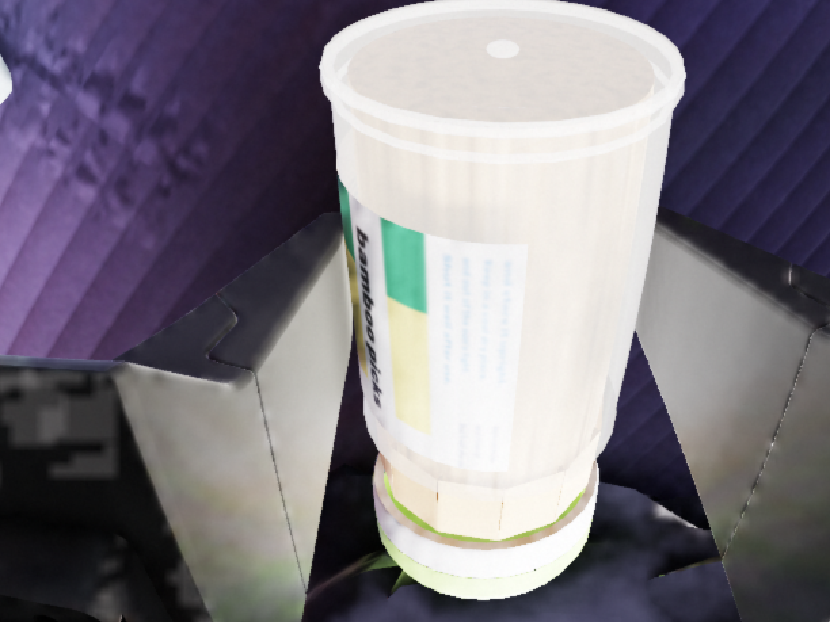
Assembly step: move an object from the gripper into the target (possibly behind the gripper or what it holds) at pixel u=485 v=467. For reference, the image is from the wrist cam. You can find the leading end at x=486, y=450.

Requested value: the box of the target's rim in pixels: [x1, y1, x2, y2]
[384, 408, 587, 541]

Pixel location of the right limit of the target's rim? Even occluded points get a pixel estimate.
x=588, y=466

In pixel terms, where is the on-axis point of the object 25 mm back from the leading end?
x=492, y=356

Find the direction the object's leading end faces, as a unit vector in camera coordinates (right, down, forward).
[0.06, 0.87, 0.50]

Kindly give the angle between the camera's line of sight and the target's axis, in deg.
47.3

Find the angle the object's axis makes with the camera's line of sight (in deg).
37.2

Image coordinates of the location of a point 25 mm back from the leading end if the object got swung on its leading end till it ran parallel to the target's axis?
x=489, y=337

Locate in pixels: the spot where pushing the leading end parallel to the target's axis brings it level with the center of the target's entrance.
x=485, y=485

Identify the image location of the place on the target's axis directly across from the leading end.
x=486, y=432

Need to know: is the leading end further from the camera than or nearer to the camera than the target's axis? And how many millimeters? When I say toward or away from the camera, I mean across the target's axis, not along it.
5 mm nearer

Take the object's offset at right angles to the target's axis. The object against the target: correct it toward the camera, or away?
away

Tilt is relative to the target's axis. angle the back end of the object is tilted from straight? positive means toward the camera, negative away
+11.6°

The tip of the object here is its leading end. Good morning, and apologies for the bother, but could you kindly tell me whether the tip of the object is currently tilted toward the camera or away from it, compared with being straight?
Away
